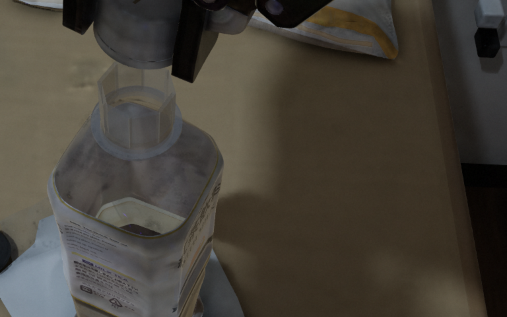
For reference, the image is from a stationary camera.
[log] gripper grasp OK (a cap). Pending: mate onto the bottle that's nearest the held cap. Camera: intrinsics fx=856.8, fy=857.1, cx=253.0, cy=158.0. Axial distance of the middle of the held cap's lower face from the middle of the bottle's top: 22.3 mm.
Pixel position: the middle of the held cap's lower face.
[143, 30]
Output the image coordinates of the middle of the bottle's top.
[137, 87]
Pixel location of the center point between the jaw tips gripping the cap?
[140, 35]
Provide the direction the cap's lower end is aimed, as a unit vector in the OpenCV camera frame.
[-0.21, 0.53, 0.82]
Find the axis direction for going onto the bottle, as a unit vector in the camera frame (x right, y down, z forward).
[-0.11, 0.54, 0.84]
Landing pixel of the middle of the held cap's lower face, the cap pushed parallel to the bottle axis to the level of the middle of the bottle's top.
[143, 73]
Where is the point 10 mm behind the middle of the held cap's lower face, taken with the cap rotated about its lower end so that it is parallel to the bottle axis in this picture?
[143, 9]
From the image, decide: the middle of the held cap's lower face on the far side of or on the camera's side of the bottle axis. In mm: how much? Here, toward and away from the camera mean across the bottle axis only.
6.1 mm to the far side
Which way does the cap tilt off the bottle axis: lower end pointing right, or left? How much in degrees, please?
6° left
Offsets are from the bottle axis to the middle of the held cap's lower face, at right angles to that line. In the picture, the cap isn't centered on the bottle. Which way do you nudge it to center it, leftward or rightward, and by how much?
Leftward, 2.4 mm
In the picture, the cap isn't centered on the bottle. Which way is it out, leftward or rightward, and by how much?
Rightward, 2.4 mm
